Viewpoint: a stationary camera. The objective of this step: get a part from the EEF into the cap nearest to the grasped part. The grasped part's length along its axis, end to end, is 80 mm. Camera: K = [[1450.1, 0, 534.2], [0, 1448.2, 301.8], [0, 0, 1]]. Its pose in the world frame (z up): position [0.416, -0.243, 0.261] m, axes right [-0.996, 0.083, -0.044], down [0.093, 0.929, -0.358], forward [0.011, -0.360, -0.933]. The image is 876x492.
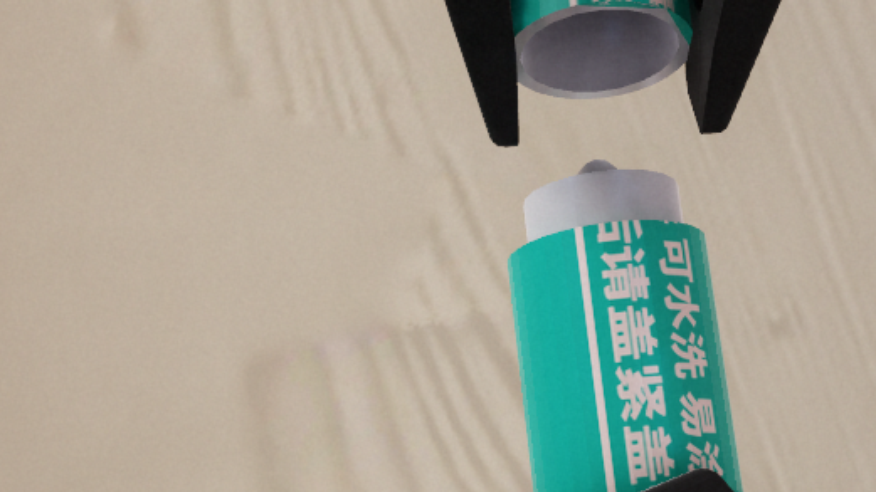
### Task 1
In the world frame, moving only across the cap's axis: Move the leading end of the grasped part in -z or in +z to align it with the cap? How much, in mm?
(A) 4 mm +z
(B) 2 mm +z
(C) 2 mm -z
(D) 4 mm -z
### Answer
C
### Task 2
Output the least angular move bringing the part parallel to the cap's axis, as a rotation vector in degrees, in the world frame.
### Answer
[6, 0, -1]
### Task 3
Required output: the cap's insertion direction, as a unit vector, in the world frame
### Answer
[0.00, -1.00, 0.01]
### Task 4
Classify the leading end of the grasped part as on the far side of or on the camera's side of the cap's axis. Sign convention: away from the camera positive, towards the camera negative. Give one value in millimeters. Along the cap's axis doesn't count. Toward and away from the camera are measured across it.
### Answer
-2
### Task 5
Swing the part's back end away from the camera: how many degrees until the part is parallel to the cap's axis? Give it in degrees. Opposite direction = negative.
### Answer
-6
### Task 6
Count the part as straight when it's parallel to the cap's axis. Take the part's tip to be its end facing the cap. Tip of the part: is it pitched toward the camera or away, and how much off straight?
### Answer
Toward, 6°
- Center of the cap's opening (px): [599, 52]
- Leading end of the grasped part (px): [595, 160]
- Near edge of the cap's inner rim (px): [595, 10]
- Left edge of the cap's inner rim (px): [520, 61]
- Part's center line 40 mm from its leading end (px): [636, 470]
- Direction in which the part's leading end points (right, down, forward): [-0.11, -0.96, 0.24]
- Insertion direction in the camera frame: [-0.08, -0.93, 0.35]
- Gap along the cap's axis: 17 mm
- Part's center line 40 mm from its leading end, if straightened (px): [629, 465]
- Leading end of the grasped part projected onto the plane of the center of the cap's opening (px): [583, 47]
